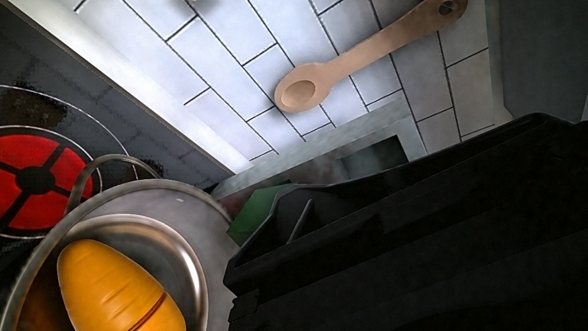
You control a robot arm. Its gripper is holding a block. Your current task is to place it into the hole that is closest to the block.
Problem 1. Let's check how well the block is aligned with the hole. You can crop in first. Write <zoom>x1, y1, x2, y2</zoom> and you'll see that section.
<zoom>210, 100, 380, 270</zoom>
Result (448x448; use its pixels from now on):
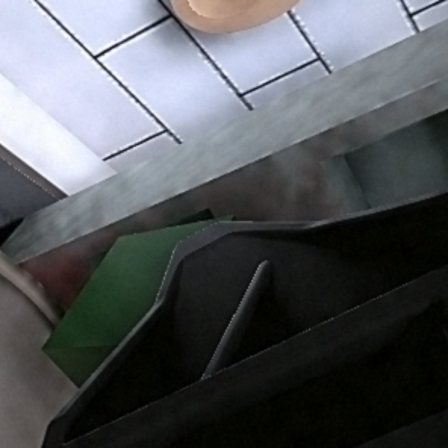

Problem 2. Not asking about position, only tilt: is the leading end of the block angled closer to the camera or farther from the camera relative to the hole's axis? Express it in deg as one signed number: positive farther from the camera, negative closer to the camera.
-17

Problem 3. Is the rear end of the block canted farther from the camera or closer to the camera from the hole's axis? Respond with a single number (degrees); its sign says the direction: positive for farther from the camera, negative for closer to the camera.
17

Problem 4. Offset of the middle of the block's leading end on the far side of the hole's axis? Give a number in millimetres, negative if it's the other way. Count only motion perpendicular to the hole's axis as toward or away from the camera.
-21.7

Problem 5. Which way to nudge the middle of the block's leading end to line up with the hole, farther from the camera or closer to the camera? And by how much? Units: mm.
21.7 mm farther

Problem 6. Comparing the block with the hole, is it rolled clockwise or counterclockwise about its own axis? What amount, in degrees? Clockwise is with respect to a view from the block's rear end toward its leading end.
2° clockwise

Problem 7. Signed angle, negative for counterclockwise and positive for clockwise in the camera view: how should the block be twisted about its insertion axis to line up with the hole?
-2°

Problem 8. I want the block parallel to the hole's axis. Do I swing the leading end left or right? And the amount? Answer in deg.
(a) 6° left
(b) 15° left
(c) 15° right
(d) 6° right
a

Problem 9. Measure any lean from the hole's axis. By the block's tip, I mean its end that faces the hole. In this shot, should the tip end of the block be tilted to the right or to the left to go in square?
It should be tilted to the left.

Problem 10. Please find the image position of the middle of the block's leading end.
(200, 264)

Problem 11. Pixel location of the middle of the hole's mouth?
(173, 276)

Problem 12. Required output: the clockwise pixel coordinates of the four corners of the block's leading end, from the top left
(118, 236), (234, 214), (289, 294), (173, 305)

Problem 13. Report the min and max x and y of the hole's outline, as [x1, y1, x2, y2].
[86, 208, 264, 336]

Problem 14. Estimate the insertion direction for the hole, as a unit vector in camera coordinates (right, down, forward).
[0.21, -0.47, 0.86]

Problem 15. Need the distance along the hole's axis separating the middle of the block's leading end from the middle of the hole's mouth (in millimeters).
17.4

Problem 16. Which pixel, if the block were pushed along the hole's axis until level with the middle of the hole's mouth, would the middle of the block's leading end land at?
(215, 227)
